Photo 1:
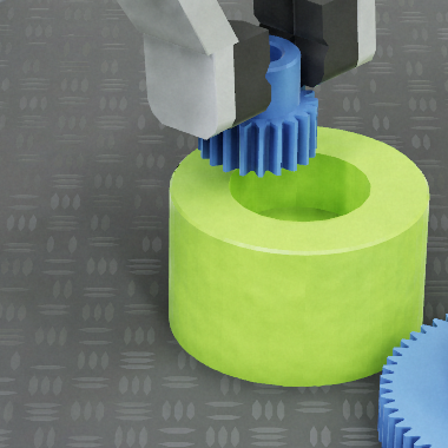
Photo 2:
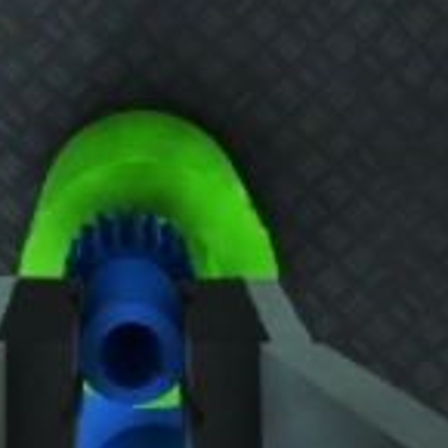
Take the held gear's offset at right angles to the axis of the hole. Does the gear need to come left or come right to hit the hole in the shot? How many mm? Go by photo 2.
Right, 3.3 mm
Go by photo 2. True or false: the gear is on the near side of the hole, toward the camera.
True
